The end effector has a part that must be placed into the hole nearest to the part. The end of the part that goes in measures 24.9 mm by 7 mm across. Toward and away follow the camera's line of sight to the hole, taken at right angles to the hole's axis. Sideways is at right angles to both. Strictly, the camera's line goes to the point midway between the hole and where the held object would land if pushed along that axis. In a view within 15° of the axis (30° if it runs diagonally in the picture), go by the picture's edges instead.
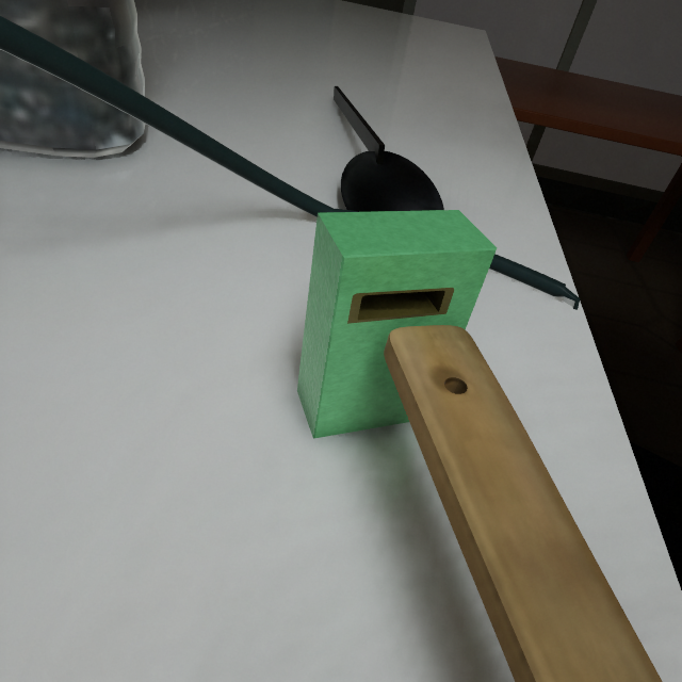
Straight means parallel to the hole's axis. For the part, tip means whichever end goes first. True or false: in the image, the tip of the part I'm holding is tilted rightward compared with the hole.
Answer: True

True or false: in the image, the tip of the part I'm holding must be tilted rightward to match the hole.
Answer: False

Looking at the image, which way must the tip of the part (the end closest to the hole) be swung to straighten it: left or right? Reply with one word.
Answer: left

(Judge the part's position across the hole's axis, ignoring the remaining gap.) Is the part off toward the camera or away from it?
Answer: away

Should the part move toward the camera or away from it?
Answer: toward

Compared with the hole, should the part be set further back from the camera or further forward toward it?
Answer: Further forward
